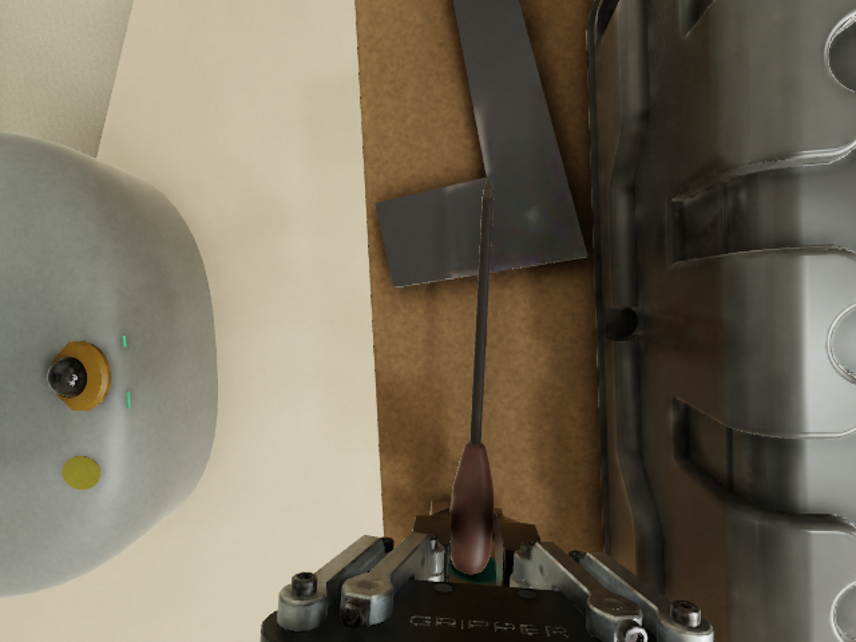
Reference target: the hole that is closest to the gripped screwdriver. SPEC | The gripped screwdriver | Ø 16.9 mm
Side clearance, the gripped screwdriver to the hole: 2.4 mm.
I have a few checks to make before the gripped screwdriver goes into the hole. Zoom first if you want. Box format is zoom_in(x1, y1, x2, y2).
zoom_in(370, 410, 600, 640)
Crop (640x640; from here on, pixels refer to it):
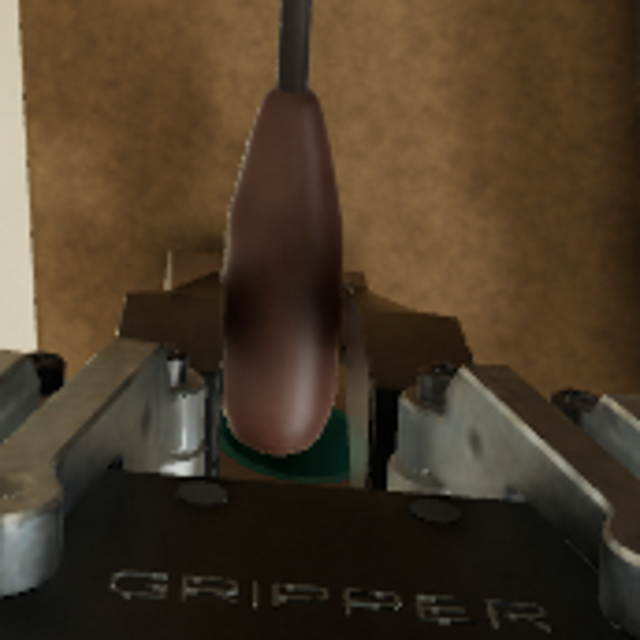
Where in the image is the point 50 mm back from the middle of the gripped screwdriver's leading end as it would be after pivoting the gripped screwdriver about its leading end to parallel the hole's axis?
x=320, y=106
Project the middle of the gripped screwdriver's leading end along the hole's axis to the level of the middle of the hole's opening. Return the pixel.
x=272, y=449
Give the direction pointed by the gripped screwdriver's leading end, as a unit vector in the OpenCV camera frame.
[-0.05, 1.00, 0.05]
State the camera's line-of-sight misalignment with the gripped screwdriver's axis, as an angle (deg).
63°
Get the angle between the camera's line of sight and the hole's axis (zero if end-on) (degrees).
62°
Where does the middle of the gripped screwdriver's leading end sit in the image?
x=274, y=437
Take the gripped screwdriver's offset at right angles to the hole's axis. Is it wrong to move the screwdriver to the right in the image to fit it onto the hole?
No
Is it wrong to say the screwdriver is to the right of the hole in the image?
Yes
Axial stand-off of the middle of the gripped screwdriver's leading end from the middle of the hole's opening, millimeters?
1.8 mm
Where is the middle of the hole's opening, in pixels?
x=291, y=435
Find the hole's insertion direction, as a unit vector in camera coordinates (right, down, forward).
[-0.13, 0.99, 0.08]
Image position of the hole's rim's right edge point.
x=365, y=450
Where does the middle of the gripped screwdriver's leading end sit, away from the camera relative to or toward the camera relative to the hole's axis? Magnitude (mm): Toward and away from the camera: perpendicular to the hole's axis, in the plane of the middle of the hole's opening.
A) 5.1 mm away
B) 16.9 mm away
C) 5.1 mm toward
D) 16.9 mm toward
C
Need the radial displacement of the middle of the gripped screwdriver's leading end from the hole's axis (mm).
5.7 mm
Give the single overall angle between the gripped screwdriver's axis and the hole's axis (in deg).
5°
